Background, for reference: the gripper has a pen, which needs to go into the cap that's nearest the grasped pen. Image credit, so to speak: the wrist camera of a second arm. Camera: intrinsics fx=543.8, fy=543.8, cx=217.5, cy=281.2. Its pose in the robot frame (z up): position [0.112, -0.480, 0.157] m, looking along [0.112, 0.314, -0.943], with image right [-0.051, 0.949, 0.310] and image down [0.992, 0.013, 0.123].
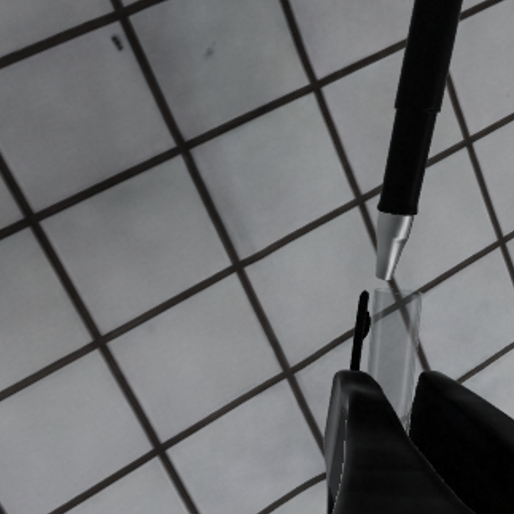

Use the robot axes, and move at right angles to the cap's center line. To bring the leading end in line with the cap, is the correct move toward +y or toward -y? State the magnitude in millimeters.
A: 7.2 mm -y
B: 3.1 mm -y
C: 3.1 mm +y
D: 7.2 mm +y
B
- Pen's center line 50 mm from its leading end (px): (429, 41)
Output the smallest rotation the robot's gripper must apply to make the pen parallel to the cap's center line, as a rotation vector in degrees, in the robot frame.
[0, -9, 0]
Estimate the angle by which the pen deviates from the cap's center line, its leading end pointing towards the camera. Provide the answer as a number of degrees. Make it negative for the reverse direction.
-7
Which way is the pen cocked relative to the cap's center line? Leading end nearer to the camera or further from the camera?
Further
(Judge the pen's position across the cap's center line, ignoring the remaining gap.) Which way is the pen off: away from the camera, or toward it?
away
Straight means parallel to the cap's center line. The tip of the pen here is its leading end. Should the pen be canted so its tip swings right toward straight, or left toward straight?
Right
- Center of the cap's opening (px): (398, 291)
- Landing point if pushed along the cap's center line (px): (382, 285)
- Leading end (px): (383, 279)
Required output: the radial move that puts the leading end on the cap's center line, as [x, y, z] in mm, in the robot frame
[0.1, -3.1, 9.7]
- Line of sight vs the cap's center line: 84 deg
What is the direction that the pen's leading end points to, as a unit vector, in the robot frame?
[0.99, -0.01, -0.17]
